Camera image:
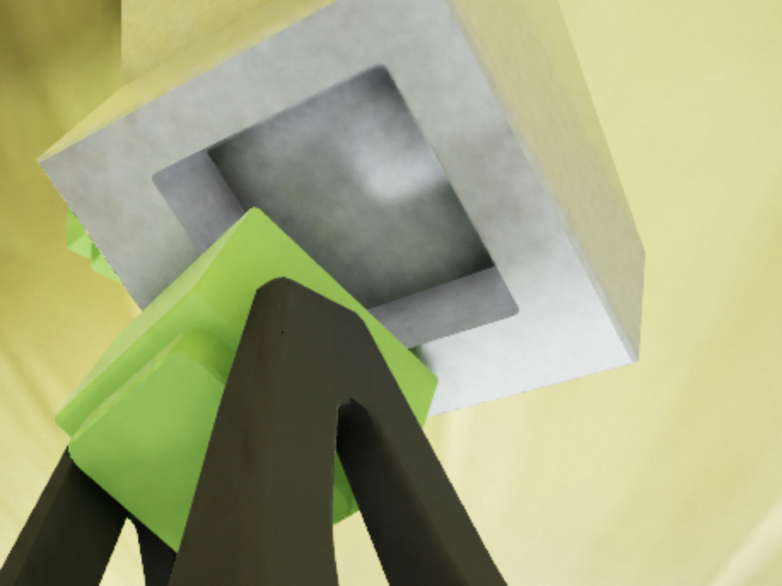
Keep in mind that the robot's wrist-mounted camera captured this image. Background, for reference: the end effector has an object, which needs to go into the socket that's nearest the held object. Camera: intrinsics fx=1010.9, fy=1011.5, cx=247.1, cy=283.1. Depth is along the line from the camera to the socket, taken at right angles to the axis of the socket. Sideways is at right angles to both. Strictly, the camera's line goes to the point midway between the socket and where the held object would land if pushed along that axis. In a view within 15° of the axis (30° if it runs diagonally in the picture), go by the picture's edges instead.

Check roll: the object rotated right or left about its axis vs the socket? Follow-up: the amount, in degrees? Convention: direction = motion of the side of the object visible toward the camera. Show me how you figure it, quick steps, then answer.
Across its leading end, its midline runs from (181, 274) to (357, 435)
Matched to the socket, that would run from (206, 258) to (330, 447)
So it's rolled about 17° left
Answer: 17 deg left

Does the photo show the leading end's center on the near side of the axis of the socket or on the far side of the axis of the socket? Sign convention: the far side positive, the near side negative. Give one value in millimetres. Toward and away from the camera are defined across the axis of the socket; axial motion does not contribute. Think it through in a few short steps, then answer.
Leading end at (270, 356), socket at (329, 242)
Gap along the axis ≈ 0.8 mm
Pushed straight in, it lands at (272, 352)
Its miss has a component of 123.4 px to the far side
Scale that way ≈ 6.31 px/mm
Offset = 123.4 / 6.31 = 19.6 mm
Answer: 19.6

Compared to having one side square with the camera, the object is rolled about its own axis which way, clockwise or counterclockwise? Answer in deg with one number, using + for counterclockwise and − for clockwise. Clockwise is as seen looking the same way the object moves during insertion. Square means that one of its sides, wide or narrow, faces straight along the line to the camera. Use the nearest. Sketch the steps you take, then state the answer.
Across its leading end, its midline runs from (181, 274) to (357, 435)
Square to the camera, that would run from (165, 296) to (377, 416)
So it's rolled about 17° clockwise
Answer: -17

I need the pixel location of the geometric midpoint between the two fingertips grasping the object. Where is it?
(220, 354)

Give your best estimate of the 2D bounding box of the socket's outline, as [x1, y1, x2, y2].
[148, 60, 522, 385]

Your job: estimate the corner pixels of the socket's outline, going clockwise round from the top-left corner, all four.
(148, 175), (382, 60), (522, 313), (286, 385)

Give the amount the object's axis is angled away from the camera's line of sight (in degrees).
41

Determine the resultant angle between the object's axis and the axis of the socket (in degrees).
0
